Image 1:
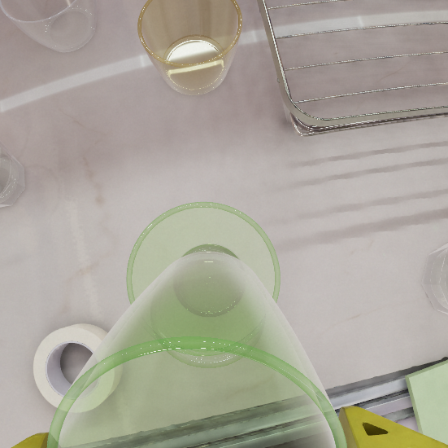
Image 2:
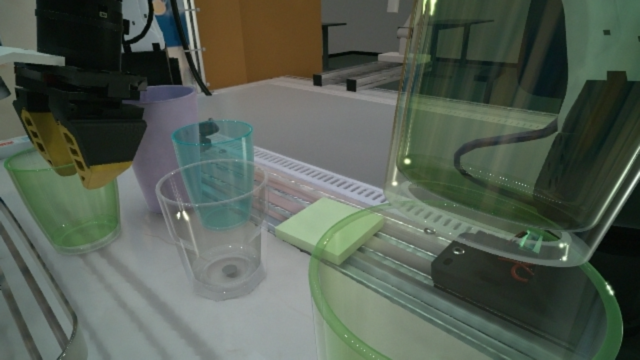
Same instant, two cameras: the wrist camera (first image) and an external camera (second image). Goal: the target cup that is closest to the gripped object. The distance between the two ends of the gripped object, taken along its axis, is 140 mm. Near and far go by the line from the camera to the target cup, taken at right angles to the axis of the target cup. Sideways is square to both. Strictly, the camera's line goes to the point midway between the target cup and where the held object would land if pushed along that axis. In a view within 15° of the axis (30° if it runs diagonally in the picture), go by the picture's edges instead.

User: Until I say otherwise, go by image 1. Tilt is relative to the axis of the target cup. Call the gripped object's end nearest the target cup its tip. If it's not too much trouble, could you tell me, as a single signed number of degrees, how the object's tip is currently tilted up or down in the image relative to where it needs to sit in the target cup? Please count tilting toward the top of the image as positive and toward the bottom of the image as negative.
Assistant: +17°
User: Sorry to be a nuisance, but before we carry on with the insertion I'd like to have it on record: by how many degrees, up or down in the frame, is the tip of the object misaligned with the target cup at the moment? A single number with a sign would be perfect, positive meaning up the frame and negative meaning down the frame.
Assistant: +17°
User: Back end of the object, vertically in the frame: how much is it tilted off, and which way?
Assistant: 17°, down
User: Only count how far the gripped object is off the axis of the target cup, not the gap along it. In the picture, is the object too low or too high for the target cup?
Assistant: It's too low in the picture.
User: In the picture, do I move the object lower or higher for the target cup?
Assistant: Move it higher in the picture.
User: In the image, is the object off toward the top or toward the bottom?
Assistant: Bottom
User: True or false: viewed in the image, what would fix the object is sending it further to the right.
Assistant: False
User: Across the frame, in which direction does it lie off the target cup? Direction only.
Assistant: right
